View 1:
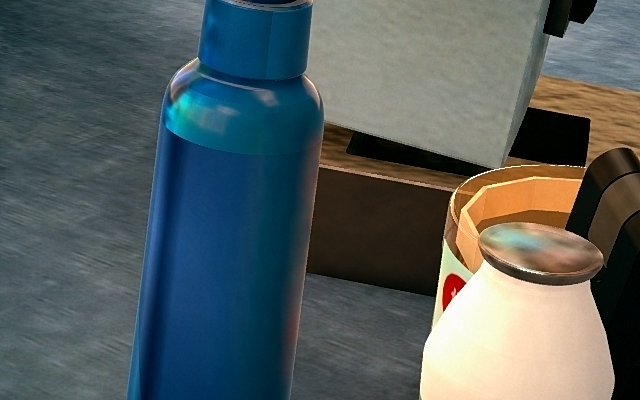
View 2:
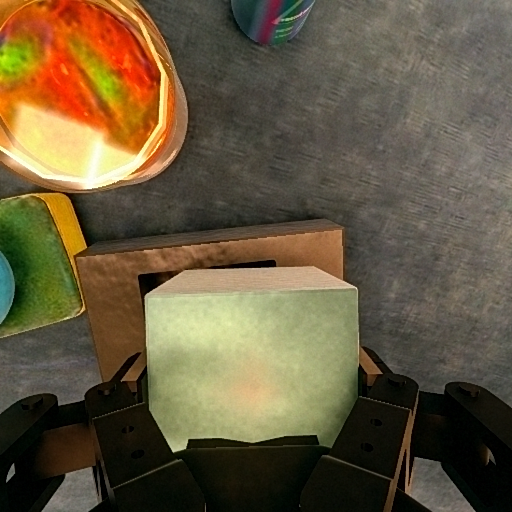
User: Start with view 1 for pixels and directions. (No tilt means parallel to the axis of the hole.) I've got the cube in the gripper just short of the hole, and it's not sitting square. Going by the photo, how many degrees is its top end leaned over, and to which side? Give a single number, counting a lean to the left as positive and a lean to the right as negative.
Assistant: -3°

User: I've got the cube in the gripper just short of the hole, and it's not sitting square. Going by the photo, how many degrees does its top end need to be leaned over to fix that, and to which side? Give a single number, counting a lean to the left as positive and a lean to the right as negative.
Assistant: 3°

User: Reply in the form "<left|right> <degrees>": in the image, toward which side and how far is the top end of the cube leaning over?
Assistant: right 3

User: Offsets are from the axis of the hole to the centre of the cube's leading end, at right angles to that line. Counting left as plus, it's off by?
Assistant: 19.9 mm

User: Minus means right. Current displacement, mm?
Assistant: 19.9 mm

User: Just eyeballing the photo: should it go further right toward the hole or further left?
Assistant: It should go further right.

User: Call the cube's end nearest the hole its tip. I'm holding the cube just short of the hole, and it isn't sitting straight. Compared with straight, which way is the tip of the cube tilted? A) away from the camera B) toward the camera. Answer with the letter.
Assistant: A

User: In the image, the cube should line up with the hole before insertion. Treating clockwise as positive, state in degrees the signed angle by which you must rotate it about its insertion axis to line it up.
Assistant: -4°
